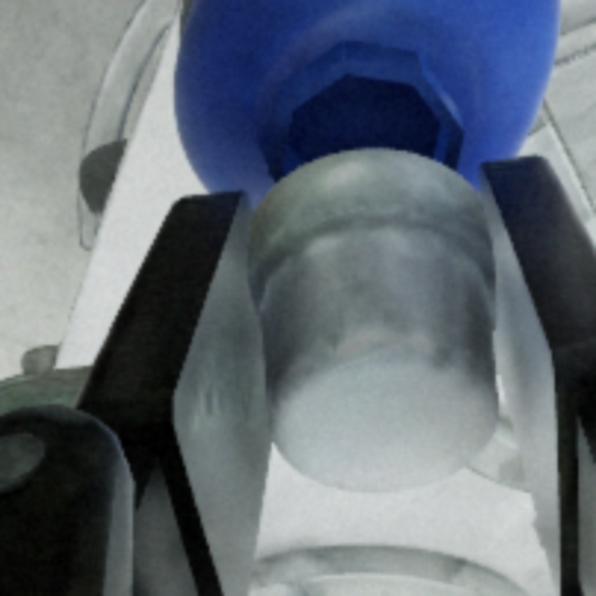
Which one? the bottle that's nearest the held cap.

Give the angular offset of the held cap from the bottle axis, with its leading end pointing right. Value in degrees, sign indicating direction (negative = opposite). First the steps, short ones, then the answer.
Leading end at (370, 247)
20 mm back along its center line: (382, 398)
If it were straight, that would be at (374, 367)
The difference has a component of 7.3 px right
At about 12.12 px/mm, that's 7.3 / 12.12 = 0.6 mm
Its back end leans asin(0.6 / 20) = 2° that way, so its leading end points left
Answer: -2

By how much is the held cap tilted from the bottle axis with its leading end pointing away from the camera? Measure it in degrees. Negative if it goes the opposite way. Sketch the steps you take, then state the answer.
Leading end at (370, 247)
20 mm back along its center line: (382, 398)
If it were straight, that would be at (374, 367)
The difference has a component of 34.6 px farther from the camera
At about 9.57 px/mm, that's 34.6 / 9.57 = 3.6 mm
Its back end leans asin(3.6 / 20) = 10° that way, so its leading end points closer to the camera
Answer: -10

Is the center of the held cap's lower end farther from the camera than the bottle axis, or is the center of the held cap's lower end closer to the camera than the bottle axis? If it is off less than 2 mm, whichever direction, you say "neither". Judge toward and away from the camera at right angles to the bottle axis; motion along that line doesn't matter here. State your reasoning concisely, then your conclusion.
Leading end at (370, 247), bottle at (365, 154)
Gap along the axis ≈ 2.9 mm
Pushed straight on, it lands at (369, 233)
Its miss has a component of 79.5 px farther from the camera
Scale that way ≈ 9.0 px/mm
Offset = 79.5 / 9.0 = 8.8 mm
Answer: farther

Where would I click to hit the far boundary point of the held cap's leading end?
(372, 336)

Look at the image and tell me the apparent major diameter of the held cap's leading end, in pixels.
249

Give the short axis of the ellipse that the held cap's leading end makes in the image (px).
190

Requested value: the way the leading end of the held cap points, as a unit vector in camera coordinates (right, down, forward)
[-0.04, -0.56, 0.82]

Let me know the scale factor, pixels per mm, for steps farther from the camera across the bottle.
9.4

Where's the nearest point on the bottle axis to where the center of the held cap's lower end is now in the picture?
(366, 166)
